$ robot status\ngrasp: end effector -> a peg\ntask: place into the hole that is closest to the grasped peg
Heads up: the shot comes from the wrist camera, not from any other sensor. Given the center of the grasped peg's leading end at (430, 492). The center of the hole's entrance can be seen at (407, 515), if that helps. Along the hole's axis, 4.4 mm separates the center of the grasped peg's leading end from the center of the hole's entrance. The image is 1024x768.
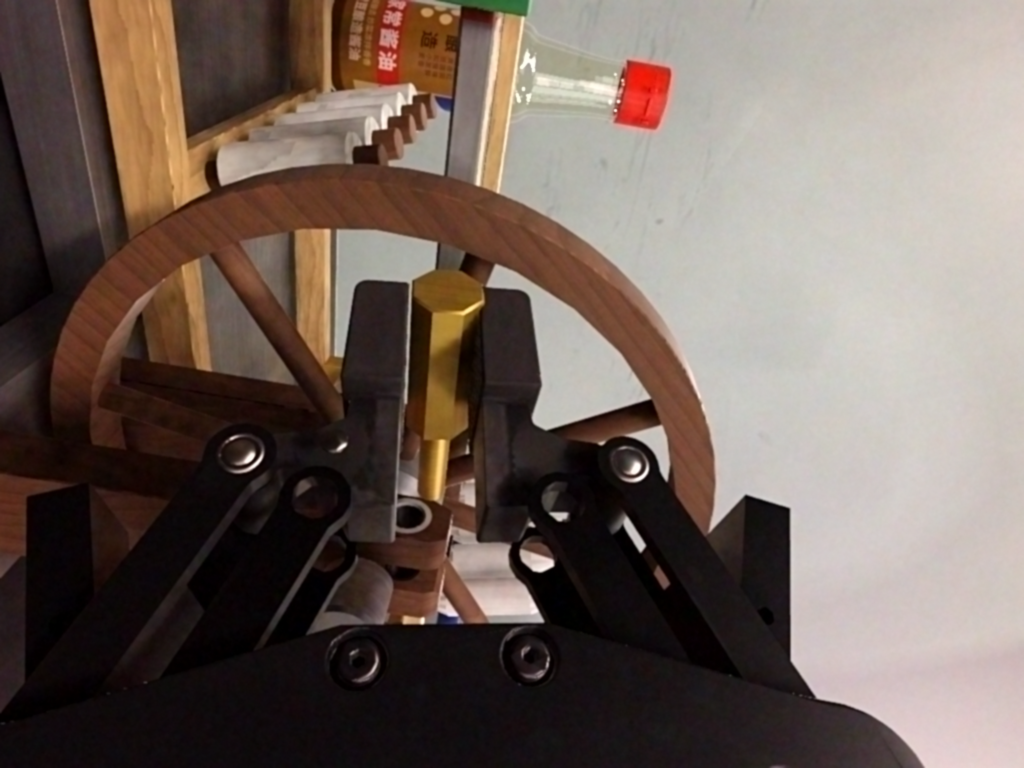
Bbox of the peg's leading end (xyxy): [416, 481, 443, 503]
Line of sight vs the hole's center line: 45°
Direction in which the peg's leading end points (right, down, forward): [-0.14, 0.72, 0.68]
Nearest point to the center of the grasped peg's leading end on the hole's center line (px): (408, 498)
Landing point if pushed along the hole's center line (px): (429, 509)

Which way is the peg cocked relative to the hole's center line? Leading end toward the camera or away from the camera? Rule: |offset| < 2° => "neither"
Away

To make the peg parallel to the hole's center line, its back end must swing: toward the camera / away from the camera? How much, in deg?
10° away

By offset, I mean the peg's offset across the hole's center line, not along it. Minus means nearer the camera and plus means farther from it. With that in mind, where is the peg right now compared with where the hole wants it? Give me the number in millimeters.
+2 mm

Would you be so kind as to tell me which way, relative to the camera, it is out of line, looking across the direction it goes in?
Away from the camera

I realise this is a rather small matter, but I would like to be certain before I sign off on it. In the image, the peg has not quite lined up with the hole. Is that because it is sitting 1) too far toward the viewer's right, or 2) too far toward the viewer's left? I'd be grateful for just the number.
1
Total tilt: 10°
